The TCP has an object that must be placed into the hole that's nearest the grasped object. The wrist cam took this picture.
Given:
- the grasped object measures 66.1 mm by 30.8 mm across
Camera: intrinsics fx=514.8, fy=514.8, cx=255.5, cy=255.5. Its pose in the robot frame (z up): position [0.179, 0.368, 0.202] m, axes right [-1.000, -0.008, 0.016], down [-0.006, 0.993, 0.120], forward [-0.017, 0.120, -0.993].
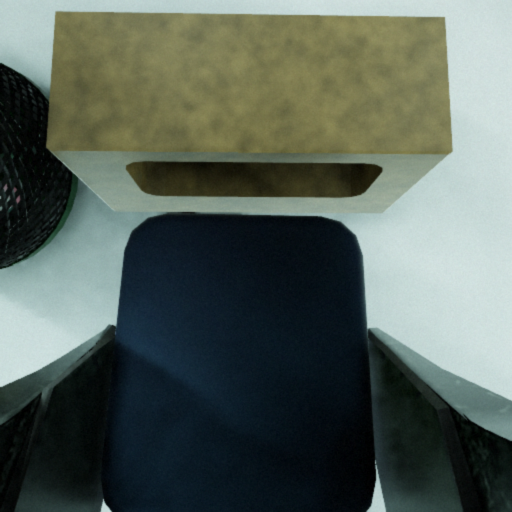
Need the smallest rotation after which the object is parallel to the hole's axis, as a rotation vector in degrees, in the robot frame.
[-11, 0, 1]
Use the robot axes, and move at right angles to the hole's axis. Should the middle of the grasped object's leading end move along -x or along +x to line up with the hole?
-x
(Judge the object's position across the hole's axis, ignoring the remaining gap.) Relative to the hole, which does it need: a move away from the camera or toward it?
toward
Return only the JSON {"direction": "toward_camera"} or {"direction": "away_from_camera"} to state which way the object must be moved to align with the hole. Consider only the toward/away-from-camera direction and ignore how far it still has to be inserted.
{"direction": "toward_camera"}
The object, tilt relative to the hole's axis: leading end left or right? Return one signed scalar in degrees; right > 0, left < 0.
1
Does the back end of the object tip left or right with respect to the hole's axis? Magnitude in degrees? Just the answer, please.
1 degree left
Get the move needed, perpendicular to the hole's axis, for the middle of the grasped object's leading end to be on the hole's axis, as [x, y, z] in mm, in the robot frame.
[-2.6, -2.2, 8.0]
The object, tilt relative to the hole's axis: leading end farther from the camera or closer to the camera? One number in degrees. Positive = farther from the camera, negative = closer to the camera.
11
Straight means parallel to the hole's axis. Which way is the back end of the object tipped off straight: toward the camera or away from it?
The back end is tipped toward the camera.
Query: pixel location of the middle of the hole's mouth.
(254, 181)
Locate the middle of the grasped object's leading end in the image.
(244, 228)
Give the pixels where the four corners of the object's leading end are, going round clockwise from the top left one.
(148, 208), (340, 212), (326, 246), (162, 242)
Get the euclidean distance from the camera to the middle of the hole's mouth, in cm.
15.0 cm
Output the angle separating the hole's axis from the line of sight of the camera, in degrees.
73
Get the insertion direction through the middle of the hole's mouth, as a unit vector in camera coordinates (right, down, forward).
[0.00, -0.99, 0.15]
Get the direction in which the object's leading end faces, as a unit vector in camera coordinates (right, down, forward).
[0.01, -0.94, 0.33]
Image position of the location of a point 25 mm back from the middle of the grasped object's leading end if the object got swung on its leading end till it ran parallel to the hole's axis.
(244, 312)
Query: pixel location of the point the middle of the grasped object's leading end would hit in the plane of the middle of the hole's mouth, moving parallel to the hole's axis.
(245, 189)
